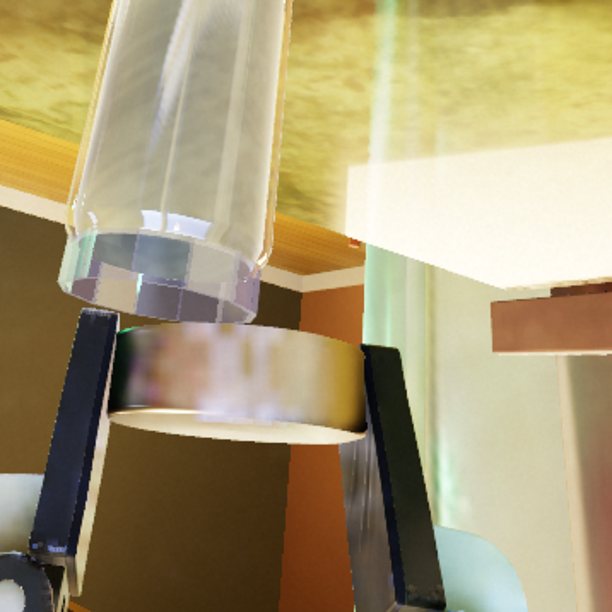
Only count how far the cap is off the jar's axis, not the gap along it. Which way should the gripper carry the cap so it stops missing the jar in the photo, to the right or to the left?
It should carry it to the left.
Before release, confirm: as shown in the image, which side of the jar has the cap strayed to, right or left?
Right
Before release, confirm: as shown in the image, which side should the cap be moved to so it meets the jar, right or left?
Left
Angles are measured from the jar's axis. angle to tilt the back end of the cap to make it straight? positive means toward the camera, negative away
-4°
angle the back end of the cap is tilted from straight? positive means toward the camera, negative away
+4°
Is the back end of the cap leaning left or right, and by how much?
Right, 4°
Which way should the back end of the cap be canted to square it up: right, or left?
It should be canted left.
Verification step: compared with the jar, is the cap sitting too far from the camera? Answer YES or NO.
NO
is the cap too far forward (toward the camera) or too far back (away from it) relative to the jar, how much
too far forward, 8 mm
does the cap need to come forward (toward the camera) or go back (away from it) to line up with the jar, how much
back, 8 mm
